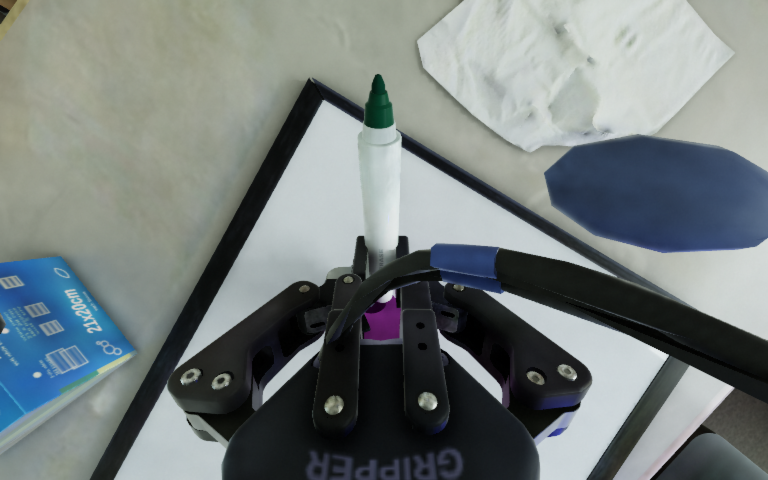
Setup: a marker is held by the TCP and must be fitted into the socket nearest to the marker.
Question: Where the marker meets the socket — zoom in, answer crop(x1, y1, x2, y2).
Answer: crop(310, 200, 470, 360)
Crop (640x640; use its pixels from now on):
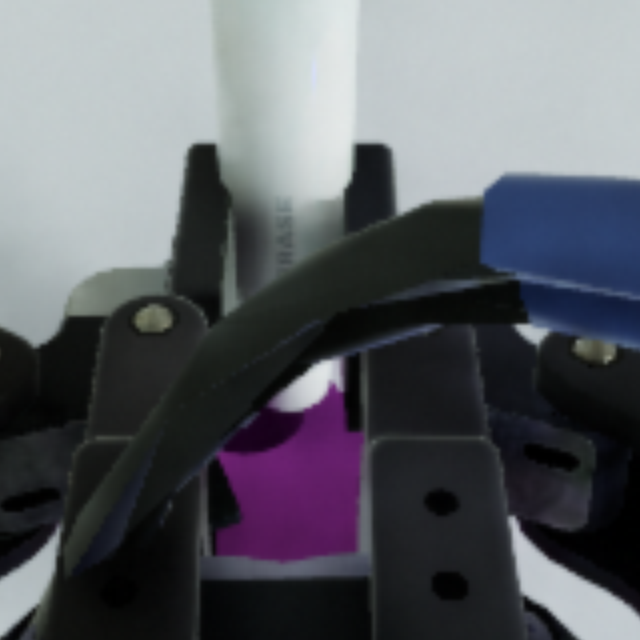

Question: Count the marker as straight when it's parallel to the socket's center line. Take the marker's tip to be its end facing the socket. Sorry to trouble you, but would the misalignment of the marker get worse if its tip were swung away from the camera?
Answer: Yes

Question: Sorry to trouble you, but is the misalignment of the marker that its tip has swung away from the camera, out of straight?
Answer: Yes

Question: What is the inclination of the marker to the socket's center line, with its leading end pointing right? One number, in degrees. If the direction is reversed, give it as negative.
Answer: 1

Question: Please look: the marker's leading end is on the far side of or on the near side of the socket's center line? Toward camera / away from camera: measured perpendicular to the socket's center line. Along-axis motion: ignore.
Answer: far side

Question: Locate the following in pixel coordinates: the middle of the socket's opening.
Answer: [245, 412]

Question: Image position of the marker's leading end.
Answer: [290, 379]

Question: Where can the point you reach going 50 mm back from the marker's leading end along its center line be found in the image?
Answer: [286, 174]

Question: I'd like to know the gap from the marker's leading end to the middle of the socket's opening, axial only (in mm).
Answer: 3.2 mm

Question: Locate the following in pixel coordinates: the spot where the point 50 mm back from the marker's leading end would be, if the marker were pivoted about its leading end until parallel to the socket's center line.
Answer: [287, 113]

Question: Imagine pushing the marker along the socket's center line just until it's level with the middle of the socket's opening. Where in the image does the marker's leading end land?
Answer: [290, 394]

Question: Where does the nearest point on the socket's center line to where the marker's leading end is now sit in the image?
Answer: [245, 397]
